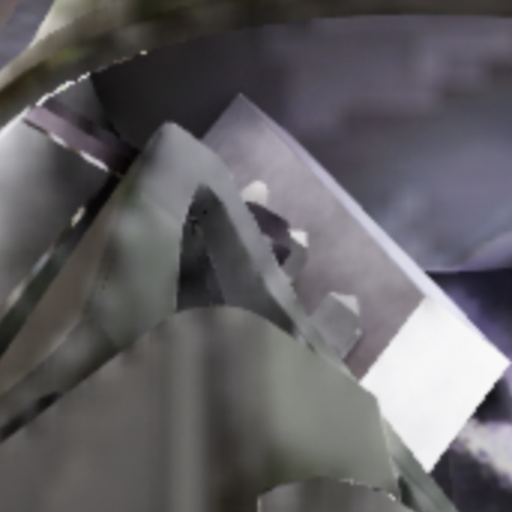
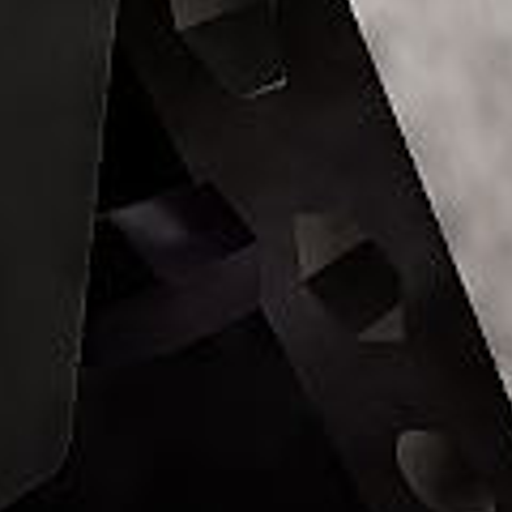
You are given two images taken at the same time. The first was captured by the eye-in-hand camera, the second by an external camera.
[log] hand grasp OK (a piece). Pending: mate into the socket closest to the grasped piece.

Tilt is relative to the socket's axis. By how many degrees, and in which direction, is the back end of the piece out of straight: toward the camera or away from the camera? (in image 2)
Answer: 6°, toward the camera

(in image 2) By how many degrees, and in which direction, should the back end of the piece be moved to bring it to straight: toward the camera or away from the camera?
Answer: 6°, away from the camera

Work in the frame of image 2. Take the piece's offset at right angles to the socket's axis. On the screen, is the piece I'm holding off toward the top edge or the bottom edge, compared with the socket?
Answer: top

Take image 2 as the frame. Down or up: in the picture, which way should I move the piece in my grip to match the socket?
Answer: down

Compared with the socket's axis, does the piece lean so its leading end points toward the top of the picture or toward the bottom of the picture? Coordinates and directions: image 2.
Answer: Down
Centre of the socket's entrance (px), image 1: (284, 259)
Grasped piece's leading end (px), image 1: (271, 248)
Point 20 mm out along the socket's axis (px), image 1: (216, 206)
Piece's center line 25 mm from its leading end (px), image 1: (176, 192)
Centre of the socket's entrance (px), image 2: (348, 278)
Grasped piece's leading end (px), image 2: (213, 248)
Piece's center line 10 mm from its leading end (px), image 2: (106, 295)
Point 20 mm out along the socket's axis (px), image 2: (169, 403)
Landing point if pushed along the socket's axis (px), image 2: (298, 198)
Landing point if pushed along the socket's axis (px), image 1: (304, 273)

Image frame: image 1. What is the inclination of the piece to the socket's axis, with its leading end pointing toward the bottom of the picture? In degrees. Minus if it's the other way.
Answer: -6

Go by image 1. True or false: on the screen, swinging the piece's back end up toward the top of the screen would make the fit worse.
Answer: False

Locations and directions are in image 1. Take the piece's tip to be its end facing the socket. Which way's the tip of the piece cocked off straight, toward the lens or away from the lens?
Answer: Away
